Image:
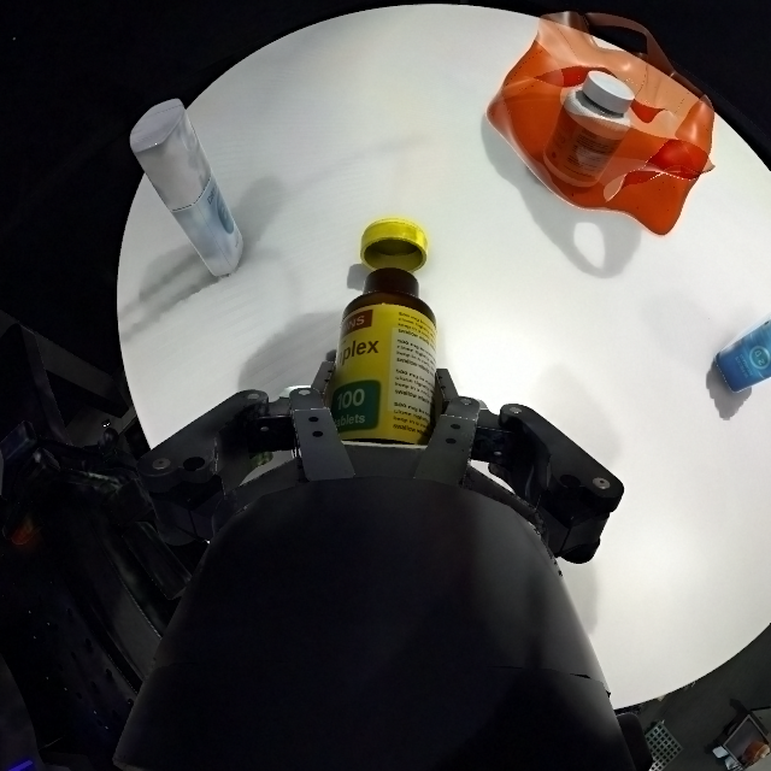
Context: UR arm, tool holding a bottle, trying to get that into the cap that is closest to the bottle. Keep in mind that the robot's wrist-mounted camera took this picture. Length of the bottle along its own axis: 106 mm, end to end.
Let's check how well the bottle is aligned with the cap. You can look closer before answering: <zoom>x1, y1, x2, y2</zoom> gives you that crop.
<zoom>260, 190, 570, 500</zoom>
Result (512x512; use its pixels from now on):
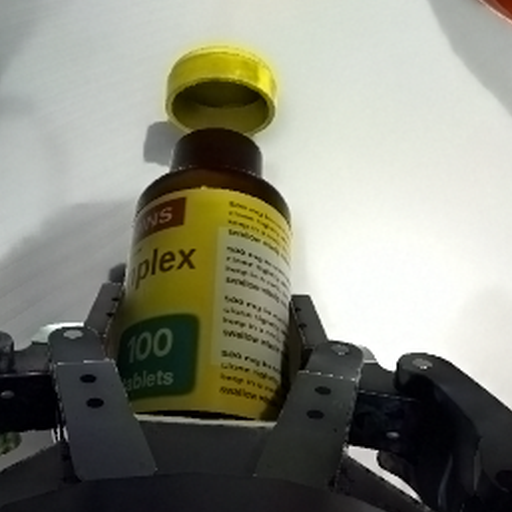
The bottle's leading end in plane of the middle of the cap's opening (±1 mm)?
No
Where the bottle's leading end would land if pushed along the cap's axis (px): (220, 106)
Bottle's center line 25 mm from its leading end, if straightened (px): (212, 225)
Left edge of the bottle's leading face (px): (171, 157)
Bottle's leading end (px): (216, 159)
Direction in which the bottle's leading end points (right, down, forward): [0.06, -0.89, 0.46]
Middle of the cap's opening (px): (220, 110)
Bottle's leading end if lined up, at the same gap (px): (216, 163)
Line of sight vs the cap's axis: 55 degrees
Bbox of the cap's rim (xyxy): [171, 80, 269, 136]
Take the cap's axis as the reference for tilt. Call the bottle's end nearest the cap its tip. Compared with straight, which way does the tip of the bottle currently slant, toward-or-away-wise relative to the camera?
Away from the camera
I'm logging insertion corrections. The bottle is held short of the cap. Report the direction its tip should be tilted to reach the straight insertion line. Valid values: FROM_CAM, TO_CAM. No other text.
TO_CAM
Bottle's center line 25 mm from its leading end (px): (212, 218)
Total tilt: 11 degrees
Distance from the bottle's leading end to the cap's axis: 2.5 mm
